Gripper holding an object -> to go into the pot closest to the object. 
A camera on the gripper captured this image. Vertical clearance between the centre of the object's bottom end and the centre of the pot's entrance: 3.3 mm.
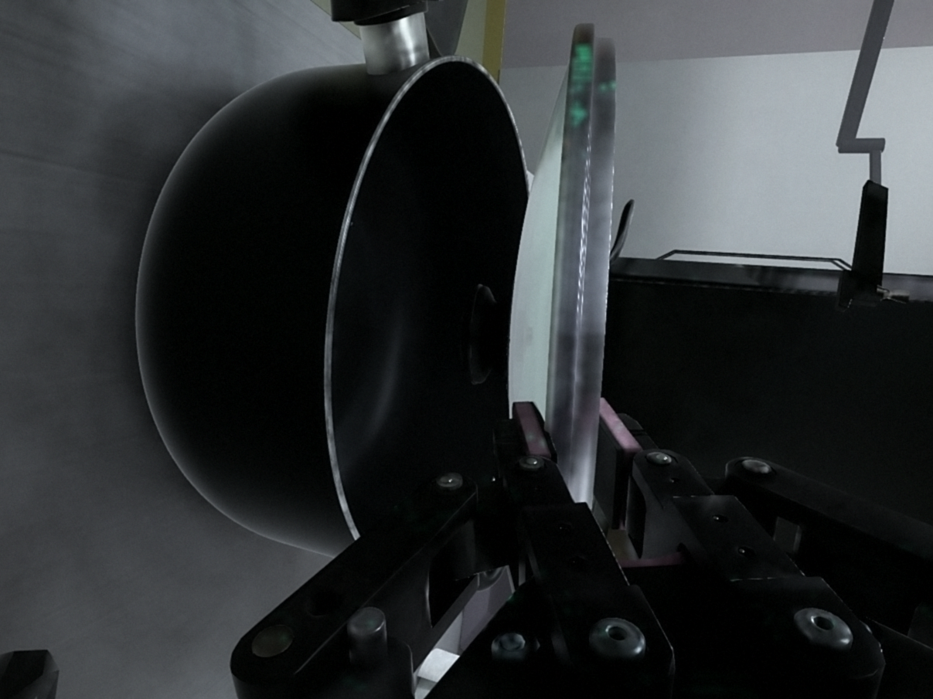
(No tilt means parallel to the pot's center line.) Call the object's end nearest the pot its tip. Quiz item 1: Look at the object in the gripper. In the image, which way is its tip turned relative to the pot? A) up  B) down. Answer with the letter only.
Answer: B

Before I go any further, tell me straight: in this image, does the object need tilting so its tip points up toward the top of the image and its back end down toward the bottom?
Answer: Yes

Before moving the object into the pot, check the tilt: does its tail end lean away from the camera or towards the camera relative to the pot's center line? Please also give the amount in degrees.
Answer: away, 10°

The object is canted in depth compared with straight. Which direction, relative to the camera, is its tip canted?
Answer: Toward the camera

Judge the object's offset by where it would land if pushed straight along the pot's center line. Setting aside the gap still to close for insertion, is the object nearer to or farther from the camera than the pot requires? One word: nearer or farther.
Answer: nearer

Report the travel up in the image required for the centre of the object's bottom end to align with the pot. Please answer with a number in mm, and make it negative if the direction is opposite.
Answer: 2.3

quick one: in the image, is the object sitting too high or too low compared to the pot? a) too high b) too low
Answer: b

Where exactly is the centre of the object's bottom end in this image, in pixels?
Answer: (461, 334)

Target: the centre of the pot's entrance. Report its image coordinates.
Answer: (468, 330)

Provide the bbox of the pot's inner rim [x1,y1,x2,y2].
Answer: [332, 63, 531, 572]

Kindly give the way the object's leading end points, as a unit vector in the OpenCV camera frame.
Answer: [-0.98, -0.06, 0.17]

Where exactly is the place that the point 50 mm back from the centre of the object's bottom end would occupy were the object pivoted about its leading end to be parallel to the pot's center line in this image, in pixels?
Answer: (566, 346)

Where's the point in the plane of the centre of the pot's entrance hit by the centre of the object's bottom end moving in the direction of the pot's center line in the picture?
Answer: (455, 333)
